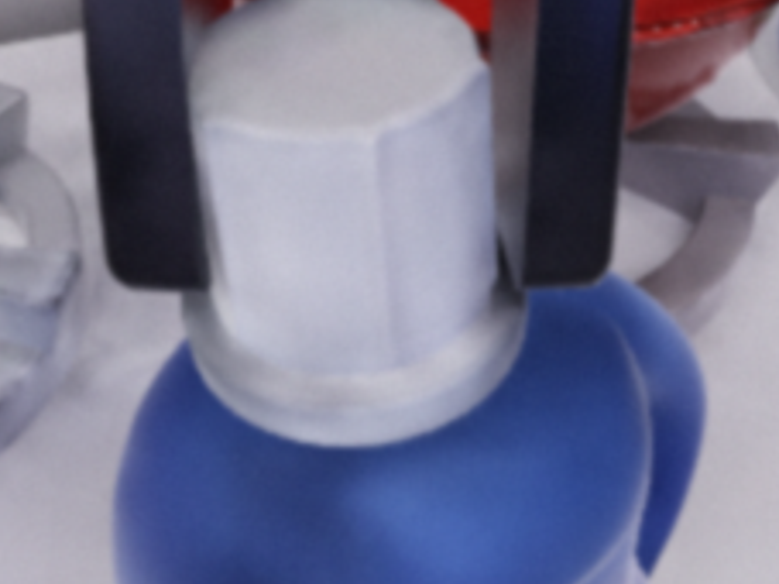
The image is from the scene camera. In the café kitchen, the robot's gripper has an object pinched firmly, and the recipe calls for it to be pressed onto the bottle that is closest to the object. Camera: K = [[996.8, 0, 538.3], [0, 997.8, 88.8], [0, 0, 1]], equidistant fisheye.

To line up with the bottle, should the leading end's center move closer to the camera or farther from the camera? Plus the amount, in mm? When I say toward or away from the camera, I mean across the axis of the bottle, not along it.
farther, 2.1 mm

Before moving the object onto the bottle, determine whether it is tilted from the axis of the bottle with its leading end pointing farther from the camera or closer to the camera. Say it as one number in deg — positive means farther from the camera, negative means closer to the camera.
0

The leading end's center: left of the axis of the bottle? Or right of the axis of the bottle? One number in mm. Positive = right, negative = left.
-1.5

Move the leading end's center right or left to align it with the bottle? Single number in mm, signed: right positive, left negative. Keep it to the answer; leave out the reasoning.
1.5
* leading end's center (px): (357, 314)
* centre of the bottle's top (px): (377, 332)
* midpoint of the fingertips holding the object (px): (359, 237)
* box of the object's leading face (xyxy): [190, 207, 526, 450]
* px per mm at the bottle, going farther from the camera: 8.9
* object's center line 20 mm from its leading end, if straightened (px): (340, 97)
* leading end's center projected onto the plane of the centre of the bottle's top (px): (360, 352)
